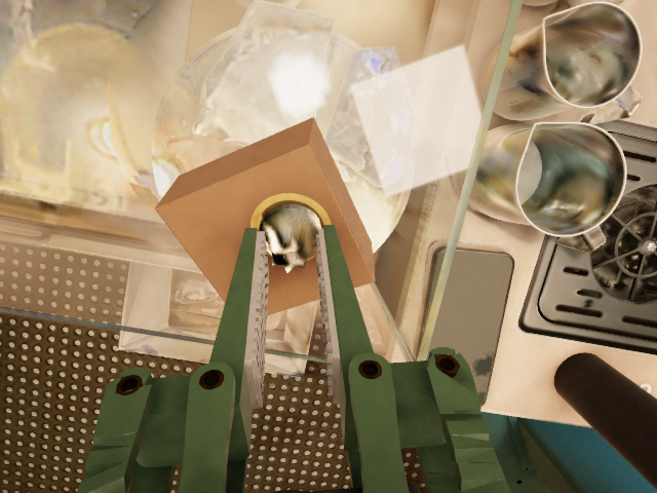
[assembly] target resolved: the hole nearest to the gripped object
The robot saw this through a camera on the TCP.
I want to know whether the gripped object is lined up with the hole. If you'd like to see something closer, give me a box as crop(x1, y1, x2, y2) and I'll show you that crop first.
crop(230, 180, 360, 310)
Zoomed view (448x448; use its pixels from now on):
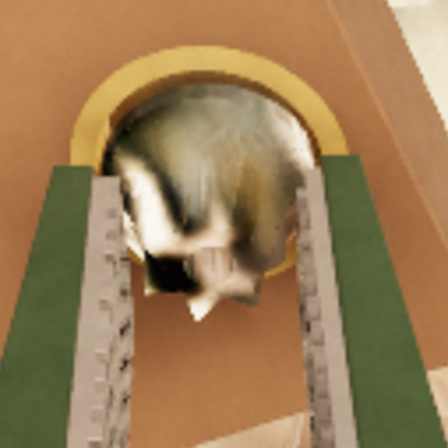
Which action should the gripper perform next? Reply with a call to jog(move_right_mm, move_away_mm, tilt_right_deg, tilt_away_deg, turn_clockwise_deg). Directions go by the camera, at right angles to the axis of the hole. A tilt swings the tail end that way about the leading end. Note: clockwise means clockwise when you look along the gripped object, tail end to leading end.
jog(0.2, 1.7, -7, -3, 0)
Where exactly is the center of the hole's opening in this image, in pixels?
(210, 171)
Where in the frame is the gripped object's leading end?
(208, 173)
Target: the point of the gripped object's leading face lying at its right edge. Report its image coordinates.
(313, 185)
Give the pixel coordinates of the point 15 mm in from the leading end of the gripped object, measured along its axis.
(210, 249)
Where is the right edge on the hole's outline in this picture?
(322, 192)
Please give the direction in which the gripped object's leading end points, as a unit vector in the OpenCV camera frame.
[-0.08, -0.62, 0.78]
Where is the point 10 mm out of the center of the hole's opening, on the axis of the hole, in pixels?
(202, 214)
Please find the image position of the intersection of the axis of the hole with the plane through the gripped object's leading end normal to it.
(207, 184)
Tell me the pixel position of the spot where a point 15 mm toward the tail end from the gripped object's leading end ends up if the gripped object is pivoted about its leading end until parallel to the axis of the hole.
(195, 241)
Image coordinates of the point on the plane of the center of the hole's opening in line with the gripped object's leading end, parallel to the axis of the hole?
(210, 160)
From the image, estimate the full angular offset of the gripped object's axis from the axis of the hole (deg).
8°
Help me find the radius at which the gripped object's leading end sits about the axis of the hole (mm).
2 mm
